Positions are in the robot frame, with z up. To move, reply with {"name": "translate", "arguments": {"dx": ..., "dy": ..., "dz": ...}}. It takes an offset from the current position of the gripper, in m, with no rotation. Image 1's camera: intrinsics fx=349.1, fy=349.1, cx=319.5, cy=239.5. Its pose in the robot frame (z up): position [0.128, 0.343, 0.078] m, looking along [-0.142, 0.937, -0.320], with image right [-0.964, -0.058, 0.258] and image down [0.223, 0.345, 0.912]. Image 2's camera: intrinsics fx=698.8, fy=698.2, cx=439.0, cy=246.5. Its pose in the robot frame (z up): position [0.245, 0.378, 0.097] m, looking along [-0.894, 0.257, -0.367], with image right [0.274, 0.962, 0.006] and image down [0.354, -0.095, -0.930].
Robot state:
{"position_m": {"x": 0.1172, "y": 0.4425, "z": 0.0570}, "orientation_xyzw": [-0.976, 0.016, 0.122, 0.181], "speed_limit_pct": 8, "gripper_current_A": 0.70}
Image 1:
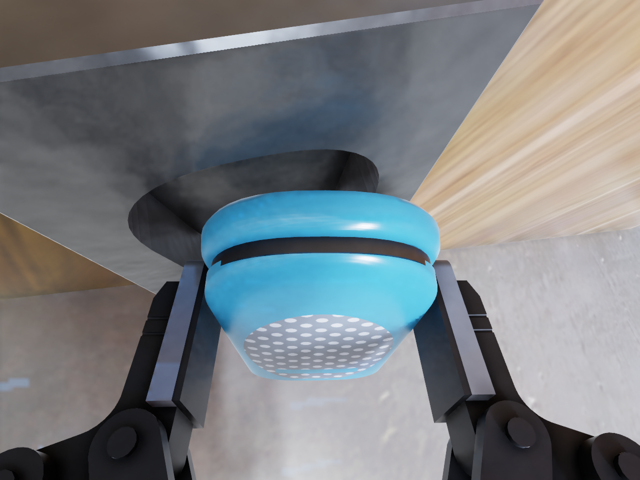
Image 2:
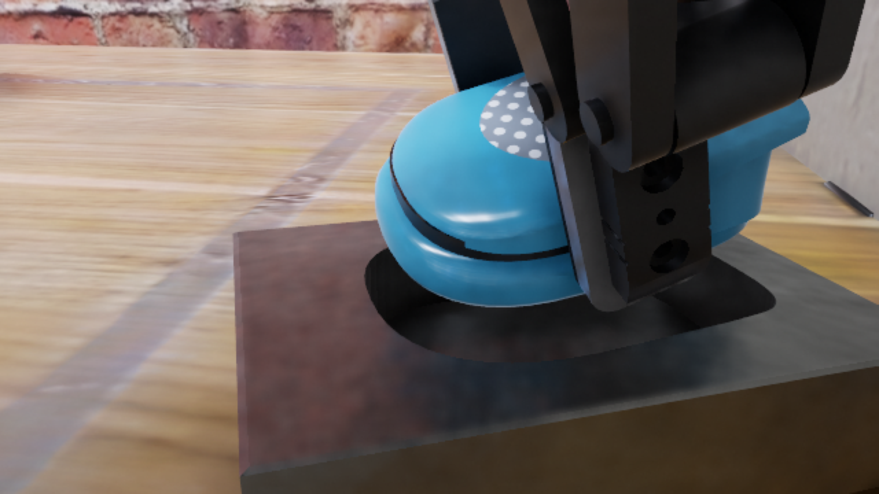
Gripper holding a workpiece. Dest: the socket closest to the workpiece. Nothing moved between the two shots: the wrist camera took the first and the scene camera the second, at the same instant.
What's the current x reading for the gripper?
0.1172 m

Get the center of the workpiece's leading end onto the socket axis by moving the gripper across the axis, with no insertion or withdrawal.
{"name": "translate", "arguments": {"dx": 0.0123, "dy": -0.0043, "dz": 0.0000}}
